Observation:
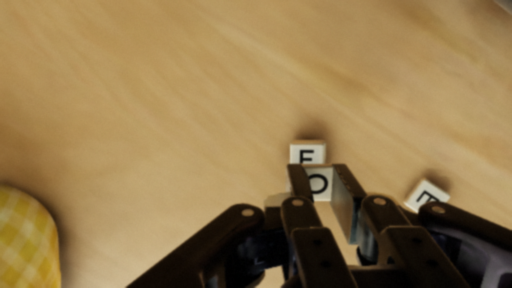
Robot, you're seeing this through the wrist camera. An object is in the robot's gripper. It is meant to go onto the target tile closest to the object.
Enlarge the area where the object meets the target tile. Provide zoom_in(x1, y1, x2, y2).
zoom_in(250, 120, 350, 220)
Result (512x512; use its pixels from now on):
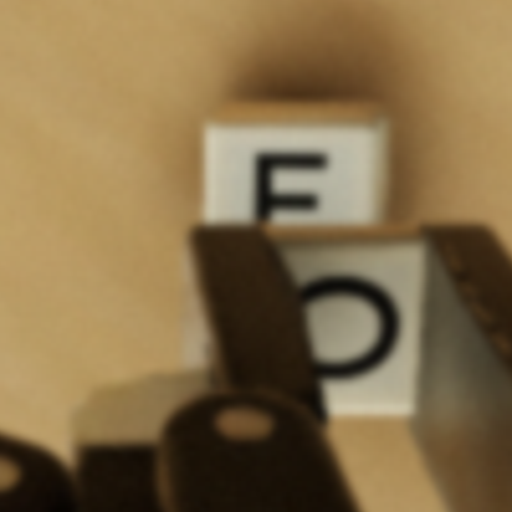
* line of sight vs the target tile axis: 13.4°
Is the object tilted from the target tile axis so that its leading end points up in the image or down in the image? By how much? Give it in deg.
Can't tell exactly from this view: somewhere between 34.0° up and 4.0° up. I'd look again from closer, or from another side.
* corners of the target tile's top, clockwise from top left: [206, 117], [381, 119], [375, 288], [203, 285]
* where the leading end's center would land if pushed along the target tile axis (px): [308, 248]
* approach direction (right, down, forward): [0.07, -0.18, 0.98]
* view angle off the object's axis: 27.4°
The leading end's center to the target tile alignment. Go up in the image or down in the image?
up
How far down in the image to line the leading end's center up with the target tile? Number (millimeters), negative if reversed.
-5.0
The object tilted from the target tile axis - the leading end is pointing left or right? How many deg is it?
Unclear from this view: somewhere between 28.0° left and 2.0° right. I'd look again from closer, or from another side.
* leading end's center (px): [330, 310]
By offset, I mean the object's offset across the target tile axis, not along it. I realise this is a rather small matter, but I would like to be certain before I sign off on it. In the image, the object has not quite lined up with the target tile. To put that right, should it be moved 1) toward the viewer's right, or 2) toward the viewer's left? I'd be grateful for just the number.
2
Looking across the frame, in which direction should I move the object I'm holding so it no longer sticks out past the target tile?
To the left.
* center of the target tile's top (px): [291, 203]
